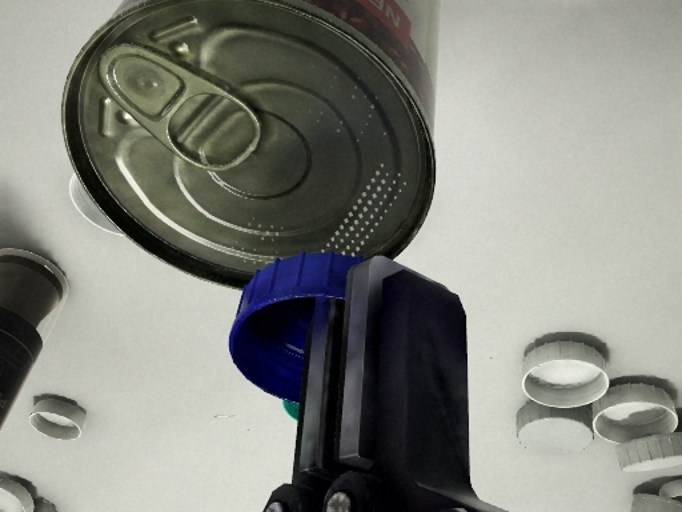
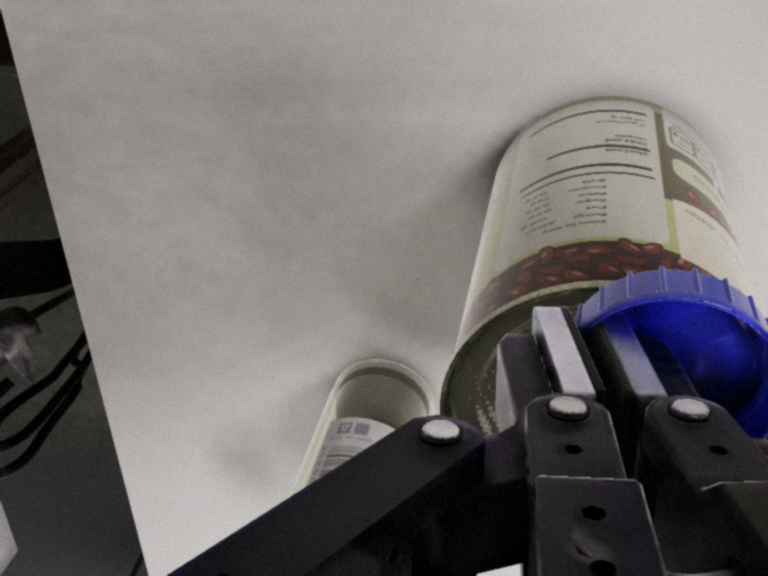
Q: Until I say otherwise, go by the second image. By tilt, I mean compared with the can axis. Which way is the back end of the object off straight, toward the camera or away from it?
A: Toward the camera, by 2.2°.

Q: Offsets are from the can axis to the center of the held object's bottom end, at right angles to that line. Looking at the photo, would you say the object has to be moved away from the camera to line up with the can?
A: Yes

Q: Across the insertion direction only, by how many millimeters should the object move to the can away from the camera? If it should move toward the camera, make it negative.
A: +30 mm

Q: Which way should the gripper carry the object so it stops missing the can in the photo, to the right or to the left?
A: It should carry it to the left.
